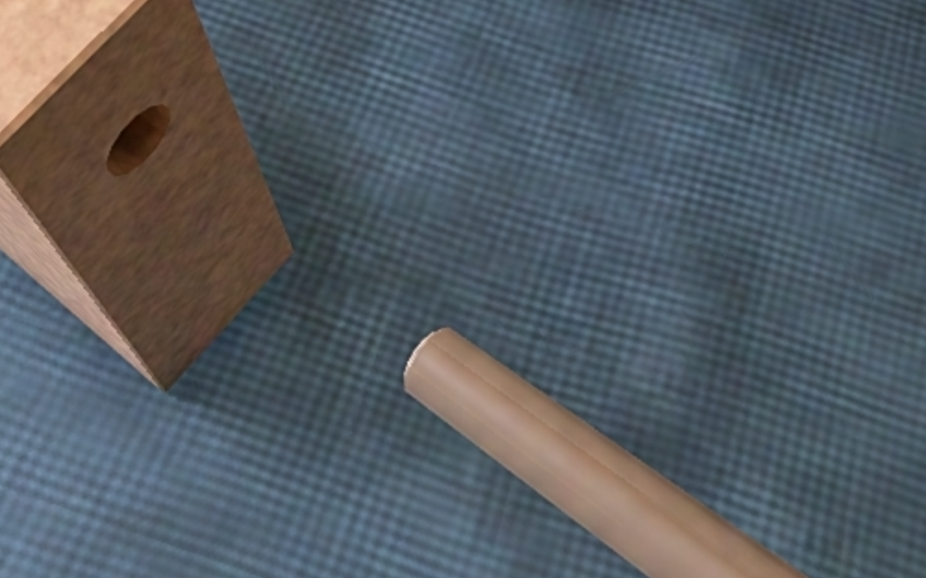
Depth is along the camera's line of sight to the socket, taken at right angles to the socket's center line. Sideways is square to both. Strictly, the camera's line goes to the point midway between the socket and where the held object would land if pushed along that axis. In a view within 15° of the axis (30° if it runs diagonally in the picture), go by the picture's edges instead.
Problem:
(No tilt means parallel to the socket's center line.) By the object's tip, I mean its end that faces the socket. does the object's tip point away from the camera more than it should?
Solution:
yes

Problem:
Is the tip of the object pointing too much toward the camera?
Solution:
No

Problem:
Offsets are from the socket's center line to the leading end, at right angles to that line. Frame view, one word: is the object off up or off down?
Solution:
up

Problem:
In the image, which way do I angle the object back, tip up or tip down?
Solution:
Tip up

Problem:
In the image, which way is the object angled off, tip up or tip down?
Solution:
Tip down

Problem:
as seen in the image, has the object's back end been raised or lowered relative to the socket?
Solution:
it's been raised.

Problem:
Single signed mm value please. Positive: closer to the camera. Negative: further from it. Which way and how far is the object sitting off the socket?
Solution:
6.3

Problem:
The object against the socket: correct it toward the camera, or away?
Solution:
away
